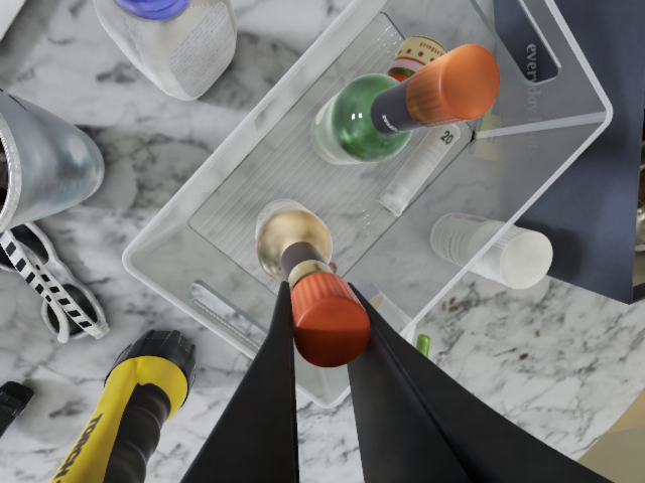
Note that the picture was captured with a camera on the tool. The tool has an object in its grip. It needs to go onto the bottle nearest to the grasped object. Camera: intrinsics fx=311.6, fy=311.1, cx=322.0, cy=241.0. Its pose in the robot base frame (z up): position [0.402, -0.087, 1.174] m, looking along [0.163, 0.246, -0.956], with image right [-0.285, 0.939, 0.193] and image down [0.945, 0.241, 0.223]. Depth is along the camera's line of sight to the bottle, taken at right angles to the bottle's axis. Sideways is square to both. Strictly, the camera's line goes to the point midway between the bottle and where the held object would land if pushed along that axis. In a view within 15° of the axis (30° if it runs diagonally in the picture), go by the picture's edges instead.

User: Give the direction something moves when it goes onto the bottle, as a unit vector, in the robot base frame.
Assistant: [0.00, 0.00, -1.00]
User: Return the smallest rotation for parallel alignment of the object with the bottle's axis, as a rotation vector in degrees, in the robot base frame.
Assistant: [-1, 0, 0]
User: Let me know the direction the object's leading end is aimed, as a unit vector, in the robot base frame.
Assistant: [0.00, 0.01, -1.00]
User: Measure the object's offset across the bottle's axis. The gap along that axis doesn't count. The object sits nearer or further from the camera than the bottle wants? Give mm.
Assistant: Nearer, 2 mm.
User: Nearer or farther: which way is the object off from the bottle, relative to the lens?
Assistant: Nearer
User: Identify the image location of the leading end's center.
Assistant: (321, 303)
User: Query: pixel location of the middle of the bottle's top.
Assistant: (316, 294)
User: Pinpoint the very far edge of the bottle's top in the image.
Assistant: (326, 315)
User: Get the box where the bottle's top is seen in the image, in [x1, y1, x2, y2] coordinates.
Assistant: [291, 270, 341, 317]
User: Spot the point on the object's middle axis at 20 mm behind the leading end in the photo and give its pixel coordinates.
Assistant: (332, 331)
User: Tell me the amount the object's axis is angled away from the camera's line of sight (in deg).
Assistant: 26°
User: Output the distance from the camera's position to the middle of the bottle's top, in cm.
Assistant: 12.7 cm
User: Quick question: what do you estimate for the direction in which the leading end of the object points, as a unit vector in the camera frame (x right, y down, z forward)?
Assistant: [-0.18, -0.22, 0.96]
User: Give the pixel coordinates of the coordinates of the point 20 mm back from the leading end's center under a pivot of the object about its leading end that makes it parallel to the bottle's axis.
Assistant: (333, 331)
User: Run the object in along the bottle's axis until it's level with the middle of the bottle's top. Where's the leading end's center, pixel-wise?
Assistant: (314, 289)
